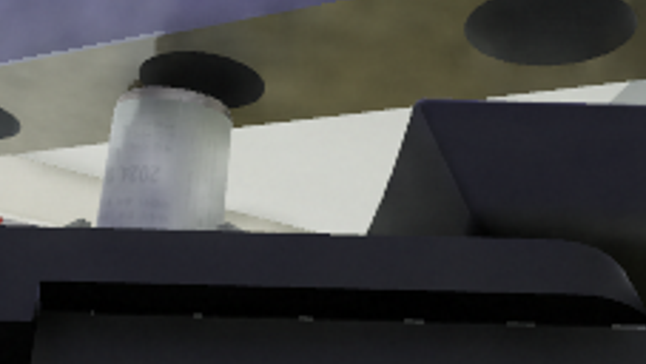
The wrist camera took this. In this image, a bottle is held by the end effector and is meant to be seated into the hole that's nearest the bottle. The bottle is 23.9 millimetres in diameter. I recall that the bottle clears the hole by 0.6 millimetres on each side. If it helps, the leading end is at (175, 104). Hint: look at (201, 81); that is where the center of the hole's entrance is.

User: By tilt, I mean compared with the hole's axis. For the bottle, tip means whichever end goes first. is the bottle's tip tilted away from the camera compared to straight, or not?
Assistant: no
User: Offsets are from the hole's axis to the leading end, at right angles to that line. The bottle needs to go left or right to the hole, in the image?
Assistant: Right
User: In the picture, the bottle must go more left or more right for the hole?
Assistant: More right
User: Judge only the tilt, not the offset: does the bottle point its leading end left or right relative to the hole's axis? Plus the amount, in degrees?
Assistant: Left, 1°
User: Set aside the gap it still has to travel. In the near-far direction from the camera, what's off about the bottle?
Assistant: It's too far from the camera.
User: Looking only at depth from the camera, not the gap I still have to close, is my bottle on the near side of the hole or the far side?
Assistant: It's on the far side.
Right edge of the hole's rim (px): (264, 91)
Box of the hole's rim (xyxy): [138, 51, 265, 109]
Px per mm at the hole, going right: 5.1
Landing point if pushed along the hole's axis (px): (176, 95)
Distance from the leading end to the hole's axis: 9.3 mm
